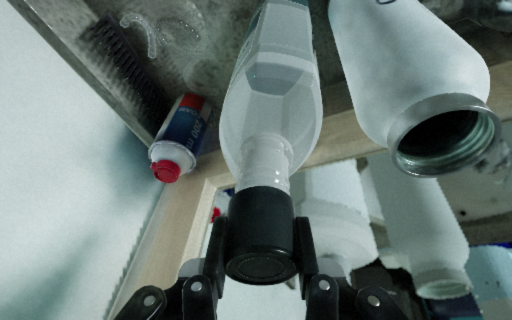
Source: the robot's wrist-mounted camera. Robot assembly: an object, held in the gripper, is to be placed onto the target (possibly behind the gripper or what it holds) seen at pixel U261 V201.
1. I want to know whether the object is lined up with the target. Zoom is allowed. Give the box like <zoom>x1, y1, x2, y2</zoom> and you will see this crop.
<zoom>170, 160, 320, 310</zoom>
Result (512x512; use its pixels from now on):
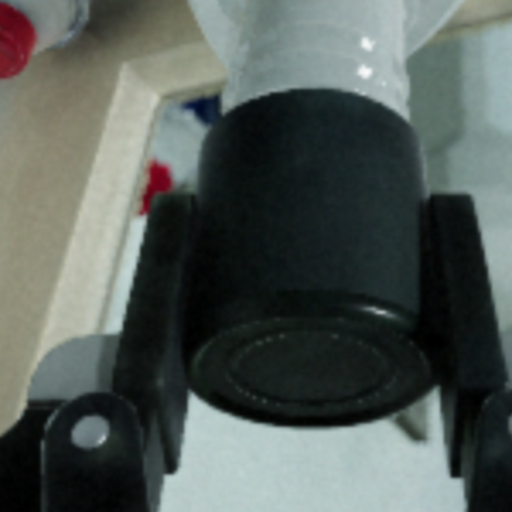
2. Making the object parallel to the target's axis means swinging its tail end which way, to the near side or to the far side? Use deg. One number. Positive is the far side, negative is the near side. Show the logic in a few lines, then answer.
If it were straight, the object would be seen about 55° from end-on
It's seen about 52° from end-on
Its tail end leans 55 - 52 = 3° to the near side, so its leading end points to the far side
Answer: 3
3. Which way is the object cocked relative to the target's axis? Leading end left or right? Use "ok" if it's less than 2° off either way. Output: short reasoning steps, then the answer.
Leading end at (311, 161)
30 mm back along its center line: (310, 310)
If it were straight, that would be at (296, 314)
The difference has a component of 13.6 px right
At about 6.2 px/mm, that's 13.6 / 6.2 = 2.2 mm
Its tail end leans asin(2.2 / 30) = 4° that way, so its leading end points left
Answer: Left
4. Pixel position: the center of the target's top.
(311, 140)
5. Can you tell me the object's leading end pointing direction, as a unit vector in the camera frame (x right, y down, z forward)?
[0.02, -0.67, 0.74]
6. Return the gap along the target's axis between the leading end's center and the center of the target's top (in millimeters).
5.3 mm
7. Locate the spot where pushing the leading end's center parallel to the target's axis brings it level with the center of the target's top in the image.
(313, 137)
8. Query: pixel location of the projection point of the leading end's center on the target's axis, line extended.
(309, 163)
